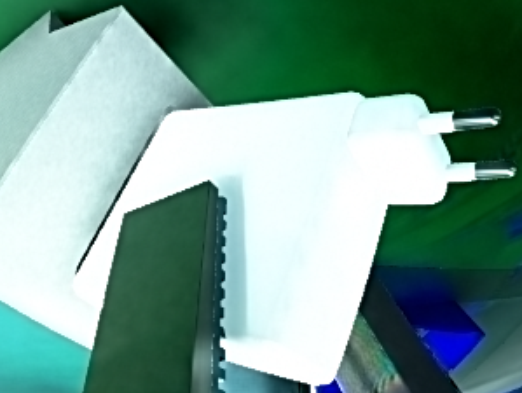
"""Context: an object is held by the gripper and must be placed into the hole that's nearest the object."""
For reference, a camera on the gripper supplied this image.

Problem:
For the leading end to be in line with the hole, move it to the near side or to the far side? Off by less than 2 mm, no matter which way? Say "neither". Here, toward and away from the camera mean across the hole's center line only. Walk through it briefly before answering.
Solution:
Leading end at (148, 218), hole at (155, 209)
Gap along the axis ≈ 4.7 mm
Pushed straight in, it lands at (138, 216)
Its miss has a component of 15.2 px to the near side
Scale that way ≈ 2.71 px/mm
Offset = 15.2 / 2.71 = 5.6 mm
Answer: far side

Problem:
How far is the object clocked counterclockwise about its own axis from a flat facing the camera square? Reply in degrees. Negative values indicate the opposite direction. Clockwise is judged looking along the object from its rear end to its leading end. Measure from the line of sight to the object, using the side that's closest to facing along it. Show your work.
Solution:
Across its leading end, its midline runs from (101, 307) to (191, 137)
Square to the camera, that would run from (137, 317) to (162, 119)
So it's rolled about 25° clockwise
Answer: -25

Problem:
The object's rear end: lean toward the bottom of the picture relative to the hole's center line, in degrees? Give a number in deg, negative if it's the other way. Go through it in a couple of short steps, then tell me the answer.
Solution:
Leading end at (148, 218)
50 mm back along its center line: (299, 234)
If it were straight, that would be at (296, 234)
The difference has a component of 1.1 px toward the top of the picture
At about 4.6 px/mm, that's 1.1 / 4.6 = 0.2 mm
Its rear end leans asin(0.2 / 50) = 0° that way
Answer: 0

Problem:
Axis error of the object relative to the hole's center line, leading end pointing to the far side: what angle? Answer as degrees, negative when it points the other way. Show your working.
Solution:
Leading end at (148, 218)
50 mm back along its center line: (299, 234)
If it were straight, that would be at (296, 234)
The difference has a component of 3.2 px to the far side
At about 2.69 px/mm, that's 3.2 / 2.69 = 1.2 mm
Its rear end leans asin(1.2 / 50) = 1° that way, so its leading end points to the near side
Answer: -1

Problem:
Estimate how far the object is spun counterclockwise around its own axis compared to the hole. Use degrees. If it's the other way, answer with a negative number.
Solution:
-1

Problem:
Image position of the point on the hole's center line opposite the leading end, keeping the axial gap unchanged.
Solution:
(165, 211)
